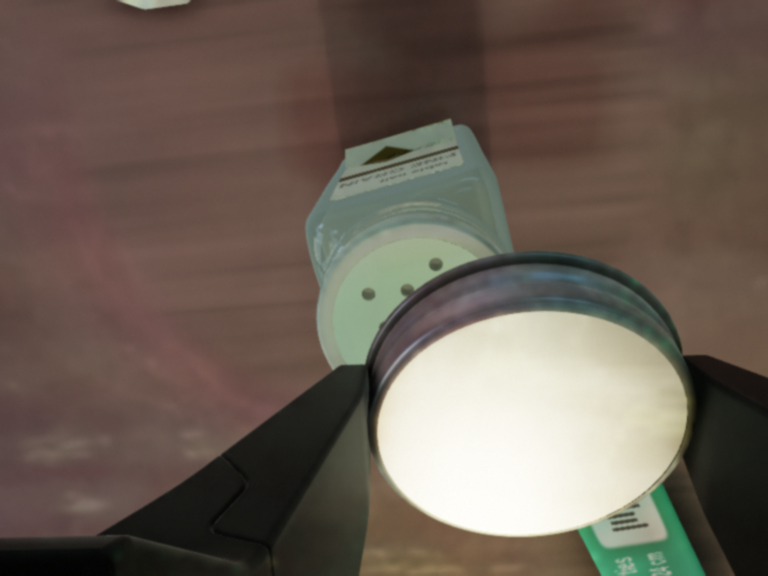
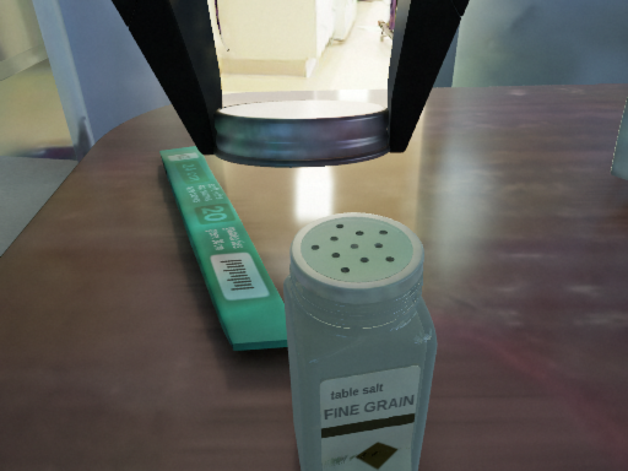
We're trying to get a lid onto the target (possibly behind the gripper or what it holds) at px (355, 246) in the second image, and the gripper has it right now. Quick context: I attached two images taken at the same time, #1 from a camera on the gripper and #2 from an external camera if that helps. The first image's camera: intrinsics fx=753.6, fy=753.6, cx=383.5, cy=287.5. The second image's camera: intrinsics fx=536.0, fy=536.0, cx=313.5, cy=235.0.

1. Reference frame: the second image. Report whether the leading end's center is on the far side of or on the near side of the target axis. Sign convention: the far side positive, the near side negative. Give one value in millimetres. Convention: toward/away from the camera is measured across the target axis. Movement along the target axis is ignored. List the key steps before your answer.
The second image: leading end at [302, 150], target at [355, 246]
The first image: leading end at [519, 382], target at [421, 323]
Let g be the gap along the axis, d the offset away from the second image's camera, and s the offset to the right in the second image
s ≈ -14.2 mm
In the second image it looks 24.1 mm out along the axis: 0.82 g + 0.57 d + 0.03 s = 24.1
In the first image it looks 8.5 mm out along the axis: 0.37 g + 0.93 d + 0.06 s = 8.5
Solving: g = 31.7 mm, d = -2.5 mm
=> -2.5

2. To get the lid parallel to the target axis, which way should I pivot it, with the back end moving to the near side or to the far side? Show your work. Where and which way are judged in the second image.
If it were straight, the lid would be seen about 65° from end-on
It's seen about 80° from end-on
Its back end leans 80 - 65 = 15° to the far side, so its leading end points to the near side
=> near side
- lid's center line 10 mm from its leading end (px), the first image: [528, 432]
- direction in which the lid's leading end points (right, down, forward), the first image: [0.03, -0.56, 0.83]
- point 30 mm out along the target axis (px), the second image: [358, 151]
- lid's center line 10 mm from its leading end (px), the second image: [301, 110]
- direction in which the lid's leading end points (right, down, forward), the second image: [0.01, 0.94, 0.33]
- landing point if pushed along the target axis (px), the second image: [306, 252]
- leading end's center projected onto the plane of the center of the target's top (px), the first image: [498, 304]

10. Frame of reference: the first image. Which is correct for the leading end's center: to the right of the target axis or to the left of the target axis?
right

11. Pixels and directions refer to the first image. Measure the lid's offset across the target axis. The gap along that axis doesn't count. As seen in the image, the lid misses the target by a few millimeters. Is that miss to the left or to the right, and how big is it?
To the right, 14.4 mm
